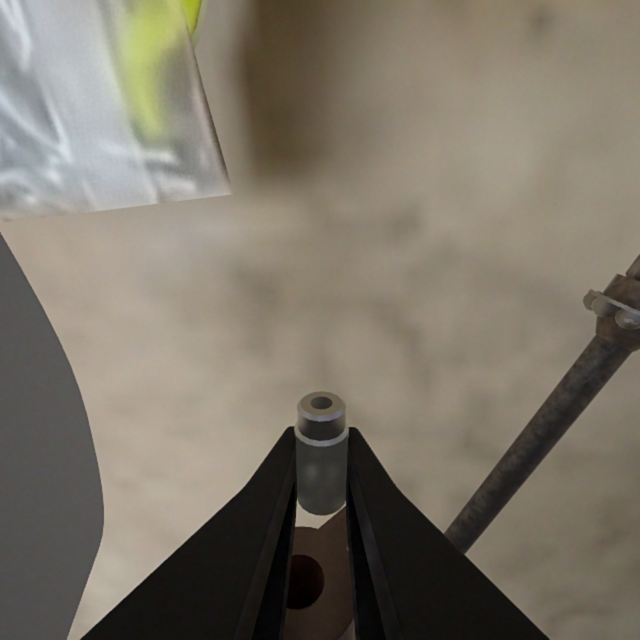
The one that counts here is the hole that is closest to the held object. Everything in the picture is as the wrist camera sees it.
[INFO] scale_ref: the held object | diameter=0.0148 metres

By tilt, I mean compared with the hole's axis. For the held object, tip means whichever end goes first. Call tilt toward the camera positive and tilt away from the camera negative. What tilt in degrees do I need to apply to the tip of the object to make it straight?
+2.2°
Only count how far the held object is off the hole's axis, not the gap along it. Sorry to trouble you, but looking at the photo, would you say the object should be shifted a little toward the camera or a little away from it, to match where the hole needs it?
toward
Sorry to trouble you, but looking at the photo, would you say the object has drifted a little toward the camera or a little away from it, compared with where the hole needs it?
away
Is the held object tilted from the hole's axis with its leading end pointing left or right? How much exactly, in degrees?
left, 0.2°
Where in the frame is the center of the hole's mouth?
(297, 580)
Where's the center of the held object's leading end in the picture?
(321, 498)
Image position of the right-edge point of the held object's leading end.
(344, 497)
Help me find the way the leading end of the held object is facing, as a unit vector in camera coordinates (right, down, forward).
[0.00, 0.93, 0.36]
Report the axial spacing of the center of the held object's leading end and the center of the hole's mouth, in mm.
28.8 mm
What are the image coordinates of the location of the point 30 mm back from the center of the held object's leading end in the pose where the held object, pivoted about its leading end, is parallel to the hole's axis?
(320, 412)
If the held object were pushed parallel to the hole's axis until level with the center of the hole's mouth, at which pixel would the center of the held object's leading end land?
(322, 567)
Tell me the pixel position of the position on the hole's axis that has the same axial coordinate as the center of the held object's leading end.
(294, 509)
